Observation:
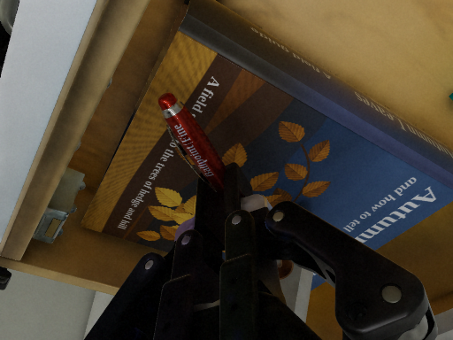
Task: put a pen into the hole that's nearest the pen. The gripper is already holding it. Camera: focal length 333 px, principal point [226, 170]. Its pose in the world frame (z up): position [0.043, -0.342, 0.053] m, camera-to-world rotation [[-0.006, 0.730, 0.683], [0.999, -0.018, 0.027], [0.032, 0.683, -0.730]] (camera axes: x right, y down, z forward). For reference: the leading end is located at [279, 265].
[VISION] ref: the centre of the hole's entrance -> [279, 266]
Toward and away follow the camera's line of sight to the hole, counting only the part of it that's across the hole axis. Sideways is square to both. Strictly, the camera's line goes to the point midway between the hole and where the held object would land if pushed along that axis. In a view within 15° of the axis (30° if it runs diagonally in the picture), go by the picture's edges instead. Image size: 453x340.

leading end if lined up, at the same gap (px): [278, 263]
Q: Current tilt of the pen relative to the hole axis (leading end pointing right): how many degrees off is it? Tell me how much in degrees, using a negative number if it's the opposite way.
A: 0.6
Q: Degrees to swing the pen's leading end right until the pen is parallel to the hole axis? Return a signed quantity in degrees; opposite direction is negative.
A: -0.6
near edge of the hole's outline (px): [286, 275]
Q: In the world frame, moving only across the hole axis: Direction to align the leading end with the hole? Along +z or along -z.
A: -z
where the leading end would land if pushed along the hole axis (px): [281, 267]
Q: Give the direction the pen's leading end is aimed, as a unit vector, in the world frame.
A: [0.88, 0.46, 0.10]
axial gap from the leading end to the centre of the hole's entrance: 3 mm
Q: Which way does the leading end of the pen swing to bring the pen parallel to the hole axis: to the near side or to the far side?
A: far side
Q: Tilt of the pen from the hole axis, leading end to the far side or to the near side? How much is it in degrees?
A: 6.2 deg to the near side
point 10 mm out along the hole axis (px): [274, 258]
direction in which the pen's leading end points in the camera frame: [0.46, 0.70, 0.54]
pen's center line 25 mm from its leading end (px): [264, 243]
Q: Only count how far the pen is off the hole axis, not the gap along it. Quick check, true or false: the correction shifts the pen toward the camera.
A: False
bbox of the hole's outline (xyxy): [267, 254, 291, 278]
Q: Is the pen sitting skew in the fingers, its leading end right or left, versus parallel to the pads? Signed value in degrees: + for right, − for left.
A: -1.7
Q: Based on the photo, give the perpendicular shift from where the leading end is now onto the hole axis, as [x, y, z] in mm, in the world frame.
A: [0.4, -0.8, -1.6]
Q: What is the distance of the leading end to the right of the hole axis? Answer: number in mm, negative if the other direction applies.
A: 0
